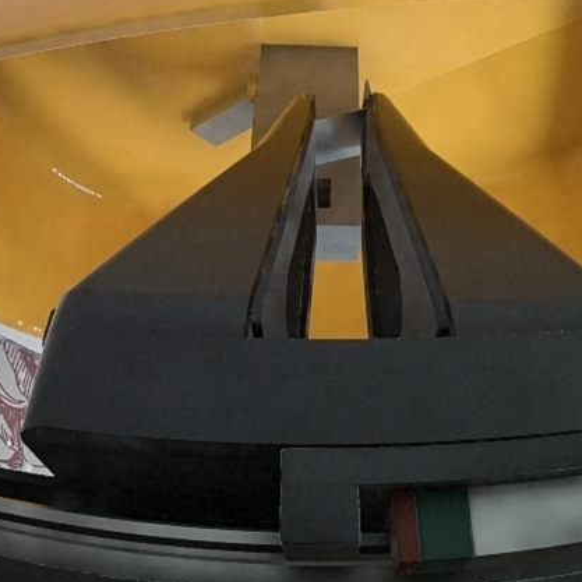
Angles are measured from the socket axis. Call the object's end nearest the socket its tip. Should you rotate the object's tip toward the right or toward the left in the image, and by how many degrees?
Toward the left, 2°
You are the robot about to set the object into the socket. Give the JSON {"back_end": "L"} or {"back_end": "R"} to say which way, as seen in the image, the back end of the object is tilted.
{"back_end": "L"}
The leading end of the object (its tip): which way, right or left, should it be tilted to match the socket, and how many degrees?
Left, 2°
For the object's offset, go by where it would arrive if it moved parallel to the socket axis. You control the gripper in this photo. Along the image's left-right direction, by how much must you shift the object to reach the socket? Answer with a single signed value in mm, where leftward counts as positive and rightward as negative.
+8.0 mm
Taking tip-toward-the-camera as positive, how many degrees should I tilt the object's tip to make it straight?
15 degrees
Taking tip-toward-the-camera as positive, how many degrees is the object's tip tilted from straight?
-15 degrees
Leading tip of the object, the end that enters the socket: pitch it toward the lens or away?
Toward the lens
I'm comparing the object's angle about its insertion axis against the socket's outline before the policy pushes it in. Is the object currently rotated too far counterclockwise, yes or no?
Yes.
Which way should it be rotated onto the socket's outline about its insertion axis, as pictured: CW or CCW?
CW
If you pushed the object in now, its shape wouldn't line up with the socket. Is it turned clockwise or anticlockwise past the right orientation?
It's turned anticlockwise past it.
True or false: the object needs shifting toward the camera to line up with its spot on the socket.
True
